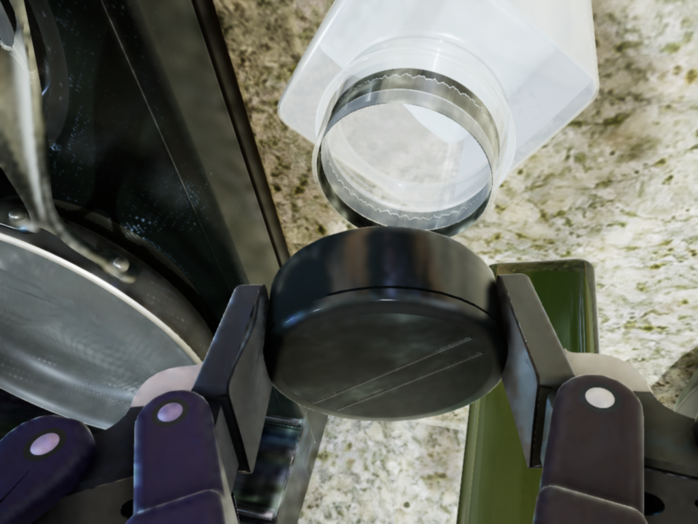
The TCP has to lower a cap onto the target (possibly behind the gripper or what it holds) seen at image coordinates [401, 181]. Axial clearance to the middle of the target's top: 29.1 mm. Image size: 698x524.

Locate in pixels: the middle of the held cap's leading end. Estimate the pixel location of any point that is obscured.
(382, 301)

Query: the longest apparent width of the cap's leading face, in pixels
226 px

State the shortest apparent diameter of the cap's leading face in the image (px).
134 px

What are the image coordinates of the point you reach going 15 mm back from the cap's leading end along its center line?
(384, 355)

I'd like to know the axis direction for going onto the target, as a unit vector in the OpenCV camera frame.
[0.24, -0.73, 0.64]

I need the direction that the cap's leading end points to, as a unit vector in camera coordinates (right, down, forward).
[0.02, -0.77, 0.64]

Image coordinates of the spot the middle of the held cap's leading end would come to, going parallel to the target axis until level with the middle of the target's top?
(403, 220)

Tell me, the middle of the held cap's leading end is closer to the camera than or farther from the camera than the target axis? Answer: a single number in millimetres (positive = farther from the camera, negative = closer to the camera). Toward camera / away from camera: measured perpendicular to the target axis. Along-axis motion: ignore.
14

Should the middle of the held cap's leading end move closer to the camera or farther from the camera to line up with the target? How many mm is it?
closer, 14 mm
